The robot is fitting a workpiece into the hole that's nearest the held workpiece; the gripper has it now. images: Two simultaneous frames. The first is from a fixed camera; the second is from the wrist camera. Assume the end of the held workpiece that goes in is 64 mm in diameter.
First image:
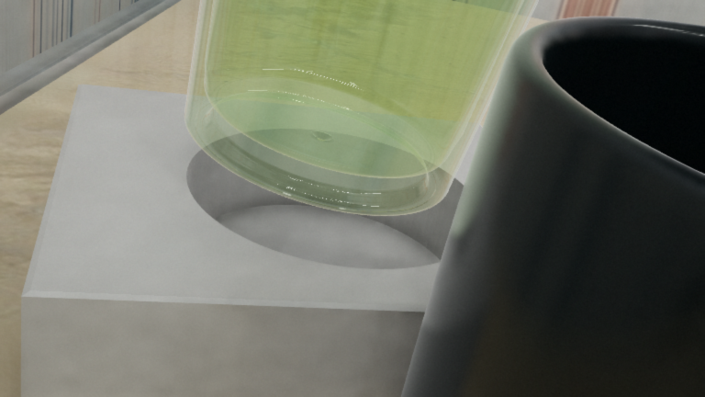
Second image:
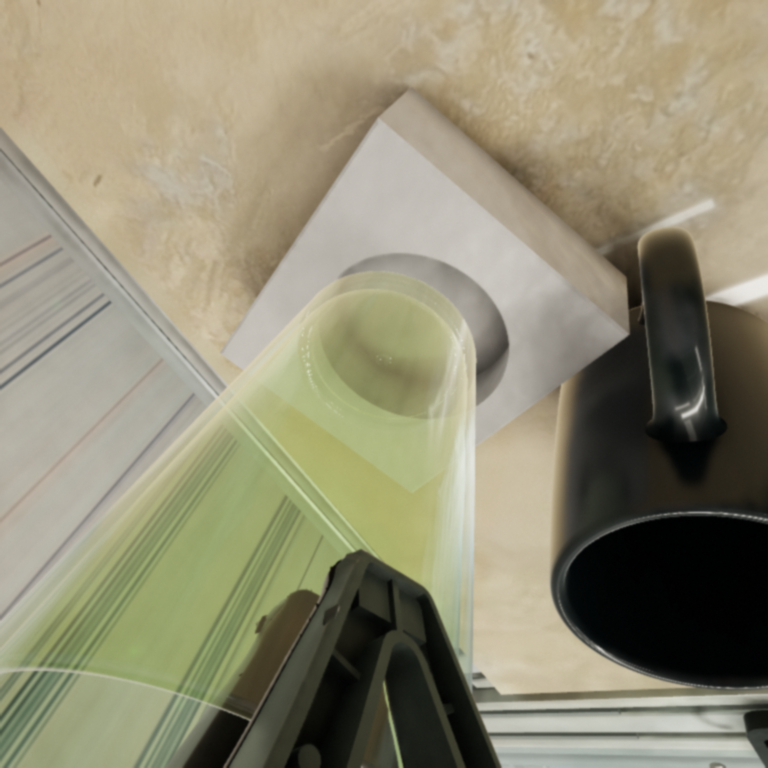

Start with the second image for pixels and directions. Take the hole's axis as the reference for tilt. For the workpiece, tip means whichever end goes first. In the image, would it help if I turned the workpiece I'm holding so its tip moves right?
Yes
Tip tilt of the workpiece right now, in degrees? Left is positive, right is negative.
+2°
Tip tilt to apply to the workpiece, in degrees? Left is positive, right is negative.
-2°
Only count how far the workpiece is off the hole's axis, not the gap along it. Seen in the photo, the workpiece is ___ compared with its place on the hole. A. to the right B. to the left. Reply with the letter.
B
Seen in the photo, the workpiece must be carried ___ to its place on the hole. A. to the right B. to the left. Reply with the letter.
A
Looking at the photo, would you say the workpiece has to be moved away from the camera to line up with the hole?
No
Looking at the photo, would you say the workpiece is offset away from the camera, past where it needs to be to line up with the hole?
Yes
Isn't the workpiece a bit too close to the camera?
No
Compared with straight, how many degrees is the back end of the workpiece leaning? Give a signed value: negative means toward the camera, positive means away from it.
-6°
